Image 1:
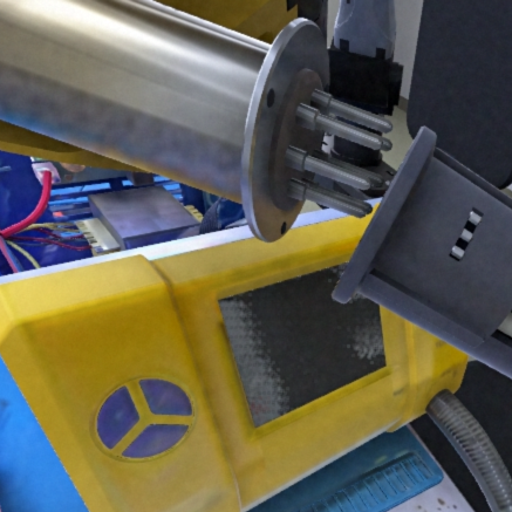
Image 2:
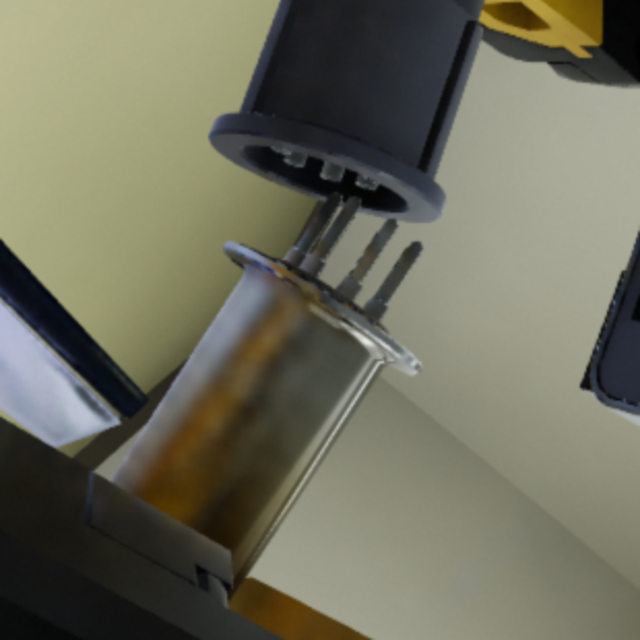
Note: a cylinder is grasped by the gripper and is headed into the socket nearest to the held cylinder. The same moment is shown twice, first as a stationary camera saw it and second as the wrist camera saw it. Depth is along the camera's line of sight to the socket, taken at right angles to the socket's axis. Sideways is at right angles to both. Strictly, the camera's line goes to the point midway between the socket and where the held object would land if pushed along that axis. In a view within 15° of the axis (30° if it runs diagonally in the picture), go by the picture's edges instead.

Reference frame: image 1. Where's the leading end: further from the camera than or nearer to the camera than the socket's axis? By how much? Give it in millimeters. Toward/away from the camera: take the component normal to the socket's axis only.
nearer, 7 mm

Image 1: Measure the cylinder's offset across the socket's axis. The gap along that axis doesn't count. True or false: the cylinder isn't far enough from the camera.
True

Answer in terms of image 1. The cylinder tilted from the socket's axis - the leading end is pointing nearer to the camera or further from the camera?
nearer

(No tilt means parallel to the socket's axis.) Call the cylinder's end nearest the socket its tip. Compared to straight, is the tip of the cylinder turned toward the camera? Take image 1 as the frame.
Yes

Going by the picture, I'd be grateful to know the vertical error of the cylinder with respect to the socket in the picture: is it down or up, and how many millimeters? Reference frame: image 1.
Up, 5 mm

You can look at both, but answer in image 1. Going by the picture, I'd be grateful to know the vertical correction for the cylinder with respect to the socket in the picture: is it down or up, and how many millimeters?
Down, 5 mm

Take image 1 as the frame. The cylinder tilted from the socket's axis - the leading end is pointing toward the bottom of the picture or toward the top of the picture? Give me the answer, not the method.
up

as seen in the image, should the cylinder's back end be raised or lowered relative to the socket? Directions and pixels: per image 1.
it should be raised.
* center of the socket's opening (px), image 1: [374, 214]
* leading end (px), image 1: [379, 173]
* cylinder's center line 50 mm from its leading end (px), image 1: [31, 47]
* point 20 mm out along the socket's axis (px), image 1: [257, 143]
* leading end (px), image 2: [380, 220]
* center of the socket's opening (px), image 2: [323, 179]
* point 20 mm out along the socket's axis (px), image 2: [269, 332]
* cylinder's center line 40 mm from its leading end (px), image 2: [204, 489]
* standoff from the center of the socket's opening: 2 mm
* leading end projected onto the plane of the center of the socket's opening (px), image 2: [385, 205]
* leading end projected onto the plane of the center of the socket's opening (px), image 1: [392, 181]
